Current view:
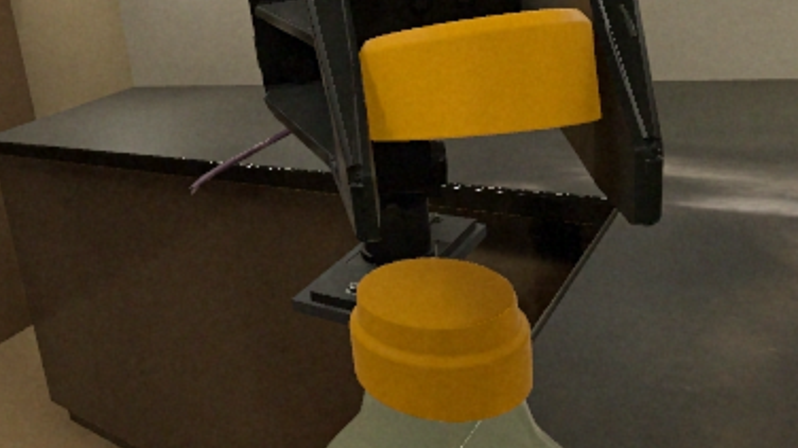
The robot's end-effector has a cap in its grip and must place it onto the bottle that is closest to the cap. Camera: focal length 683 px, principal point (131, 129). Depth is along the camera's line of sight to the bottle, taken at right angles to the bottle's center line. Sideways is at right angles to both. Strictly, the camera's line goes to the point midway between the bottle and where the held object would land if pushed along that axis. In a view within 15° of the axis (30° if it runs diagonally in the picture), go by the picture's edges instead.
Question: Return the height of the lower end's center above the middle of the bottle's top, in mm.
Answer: 33.1
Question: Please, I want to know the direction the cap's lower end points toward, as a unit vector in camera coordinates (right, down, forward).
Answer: [0.12, 0.99, 0.01]
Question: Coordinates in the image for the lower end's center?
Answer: (476, 128)
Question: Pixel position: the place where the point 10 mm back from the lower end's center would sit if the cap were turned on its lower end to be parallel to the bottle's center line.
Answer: (472, 66)
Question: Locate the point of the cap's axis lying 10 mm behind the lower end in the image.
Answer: (469, 65)
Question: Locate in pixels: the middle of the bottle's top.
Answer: (432, 288)
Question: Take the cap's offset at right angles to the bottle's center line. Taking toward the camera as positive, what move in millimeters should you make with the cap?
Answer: -9.4 mm
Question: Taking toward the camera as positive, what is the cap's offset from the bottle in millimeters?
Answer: 9.4 mm
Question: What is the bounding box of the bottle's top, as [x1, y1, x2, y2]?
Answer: [355, 256, 516, 327]
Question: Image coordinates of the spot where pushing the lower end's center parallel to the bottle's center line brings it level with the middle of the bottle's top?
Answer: (490, 317)
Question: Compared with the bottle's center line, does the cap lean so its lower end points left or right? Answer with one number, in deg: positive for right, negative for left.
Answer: 2
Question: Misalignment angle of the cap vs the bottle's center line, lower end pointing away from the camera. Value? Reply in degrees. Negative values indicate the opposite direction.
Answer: -13
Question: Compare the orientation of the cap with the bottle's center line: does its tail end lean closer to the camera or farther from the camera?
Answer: farther
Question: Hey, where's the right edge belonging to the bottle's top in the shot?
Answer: (516, 290)
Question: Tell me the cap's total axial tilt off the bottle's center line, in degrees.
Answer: 13
